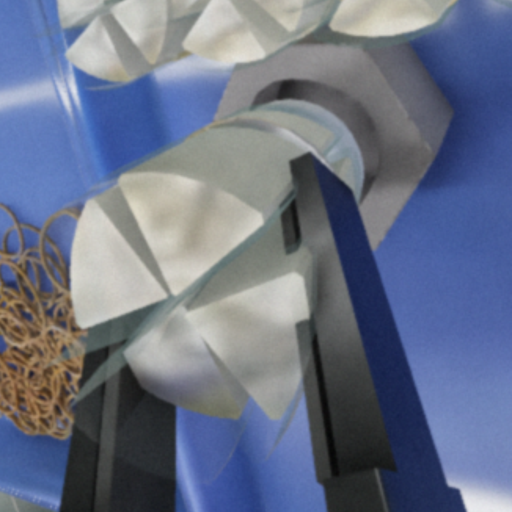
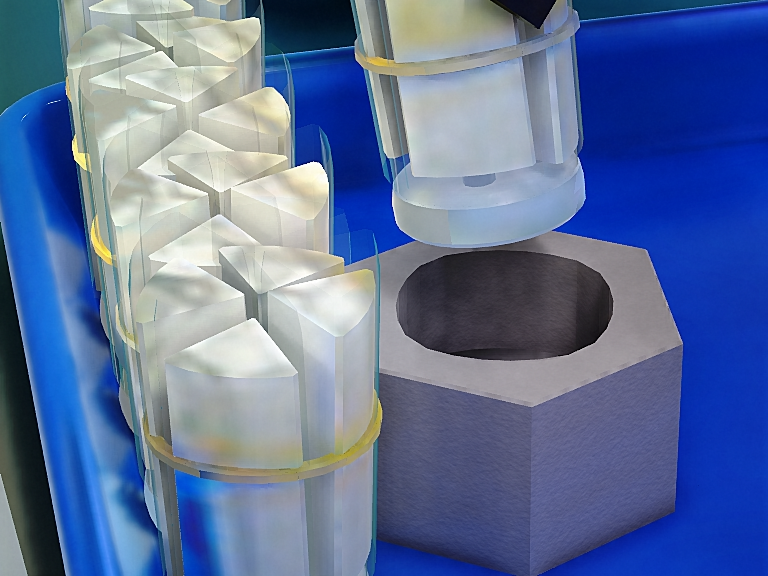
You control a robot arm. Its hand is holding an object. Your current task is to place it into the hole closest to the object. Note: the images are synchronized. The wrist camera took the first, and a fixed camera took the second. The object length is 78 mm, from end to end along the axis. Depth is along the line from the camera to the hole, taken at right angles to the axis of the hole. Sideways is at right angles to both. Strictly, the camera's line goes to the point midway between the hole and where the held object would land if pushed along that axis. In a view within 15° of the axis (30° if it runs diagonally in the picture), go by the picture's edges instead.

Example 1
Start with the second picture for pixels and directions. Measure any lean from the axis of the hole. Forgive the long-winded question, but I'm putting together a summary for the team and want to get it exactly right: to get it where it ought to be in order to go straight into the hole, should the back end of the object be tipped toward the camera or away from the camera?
Toward
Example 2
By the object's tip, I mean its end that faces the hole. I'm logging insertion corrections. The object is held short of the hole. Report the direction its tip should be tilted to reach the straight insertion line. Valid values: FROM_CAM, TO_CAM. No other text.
FROM_CAM
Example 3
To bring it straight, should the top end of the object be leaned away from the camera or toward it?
Lean it 7 degrees toward the camera.
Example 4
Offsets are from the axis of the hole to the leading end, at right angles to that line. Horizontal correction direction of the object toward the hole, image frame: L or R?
R
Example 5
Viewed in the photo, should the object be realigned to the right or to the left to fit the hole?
Right
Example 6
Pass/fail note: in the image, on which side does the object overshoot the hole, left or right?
Left
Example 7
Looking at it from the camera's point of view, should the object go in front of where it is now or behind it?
front
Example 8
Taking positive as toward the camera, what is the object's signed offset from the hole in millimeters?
-3.1 mm
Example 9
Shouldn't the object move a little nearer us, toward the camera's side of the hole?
Yes
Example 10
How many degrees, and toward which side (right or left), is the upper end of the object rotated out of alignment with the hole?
8° to the left
